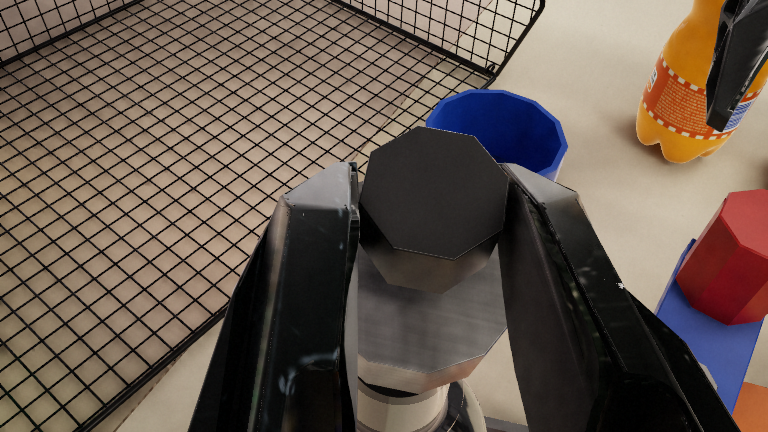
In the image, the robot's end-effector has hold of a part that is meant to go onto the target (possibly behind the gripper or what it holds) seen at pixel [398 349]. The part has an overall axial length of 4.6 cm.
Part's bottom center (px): (409, 295)
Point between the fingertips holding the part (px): (423, 178)
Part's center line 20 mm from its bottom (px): (418, 259)
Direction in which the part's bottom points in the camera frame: [-0.04, 0.43, 0.90]
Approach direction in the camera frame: [-0.04, 0.65, 0.76]
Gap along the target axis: 13.2 mm
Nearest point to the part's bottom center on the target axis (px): (402, 317)
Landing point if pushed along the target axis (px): (405, 328)
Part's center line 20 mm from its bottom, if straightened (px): (418, 234)
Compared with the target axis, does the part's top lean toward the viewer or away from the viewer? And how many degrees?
15 deg toward
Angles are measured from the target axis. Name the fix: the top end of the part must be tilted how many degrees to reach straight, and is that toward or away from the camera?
15 degrees away from the camera
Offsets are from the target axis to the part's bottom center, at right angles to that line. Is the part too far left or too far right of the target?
right
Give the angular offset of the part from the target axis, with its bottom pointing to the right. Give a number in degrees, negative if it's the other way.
-2
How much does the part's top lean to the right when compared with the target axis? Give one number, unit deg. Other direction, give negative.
2
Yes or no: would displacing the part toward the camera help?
Yes
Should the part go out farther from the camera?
No
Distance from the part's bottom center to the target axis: 5.4 mm
